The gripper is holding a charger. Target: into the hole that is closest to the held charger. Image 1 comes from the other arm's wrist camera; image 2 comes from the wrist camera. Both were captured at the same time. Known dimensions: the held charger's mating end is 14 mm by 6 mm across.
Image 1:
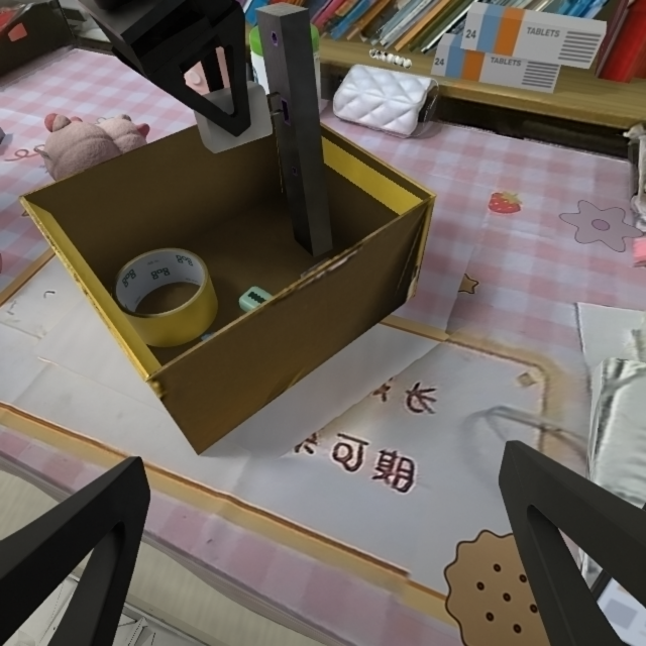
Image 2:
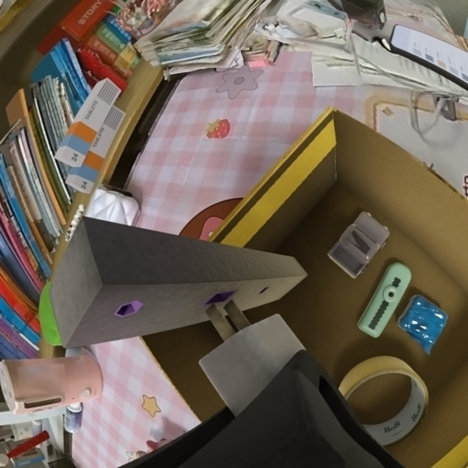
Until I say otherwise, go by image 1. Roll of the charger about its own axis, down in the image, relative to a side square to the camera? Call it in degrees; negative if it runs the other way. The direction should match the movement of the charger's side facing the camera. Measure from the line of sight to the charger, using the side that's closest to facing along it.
18
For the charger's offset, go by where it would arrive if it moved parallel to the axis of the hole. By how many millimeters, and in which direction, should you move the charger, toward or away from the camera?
7 mm away from the camera
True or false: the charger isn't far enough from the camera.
True
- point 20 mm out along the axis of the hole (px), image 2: (245, 334)
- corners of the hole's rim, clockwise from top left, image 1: (281, 99), (286, 102), (289, 123), (284, 120)
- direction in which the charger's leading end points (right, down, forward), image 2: [-0.55, -0.71, 0.44]
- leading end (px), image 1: (280, 101)
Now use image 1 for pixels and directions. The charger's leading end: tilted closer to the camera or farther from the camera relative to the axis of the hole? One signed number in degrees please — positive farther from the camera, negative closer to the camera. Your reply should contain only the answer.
1
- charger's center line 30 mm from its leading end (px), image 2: (261, 365)
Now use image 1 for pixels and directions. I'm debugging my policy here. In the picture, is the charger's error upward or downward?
Upward
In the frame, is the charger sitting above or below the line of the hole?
Above
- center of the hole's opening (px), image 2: (220, 297)
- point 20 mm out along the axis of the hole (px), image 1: (263, 119)
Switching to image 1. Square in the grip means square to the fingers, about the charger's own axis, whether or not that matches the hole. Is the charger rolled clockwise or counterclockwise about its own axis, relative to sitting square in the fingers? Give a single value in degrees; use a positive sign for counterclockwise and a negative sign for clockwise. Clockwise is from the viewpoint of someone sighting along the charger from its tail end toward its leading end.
6
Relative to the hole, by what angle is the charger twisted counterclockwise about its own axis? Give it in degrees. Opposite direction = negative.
3
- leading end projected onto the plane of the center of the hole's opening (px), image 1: (285, 99)
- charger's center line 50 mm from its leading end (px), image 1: (220, 120)
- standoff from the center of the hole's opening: 0.005 m
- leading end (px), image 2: (219, 304)
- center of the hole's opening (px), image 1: (285, 111)
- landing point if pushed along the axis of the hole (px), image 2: (213, 295)
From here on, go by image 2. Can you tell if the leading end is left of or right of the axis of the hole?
left
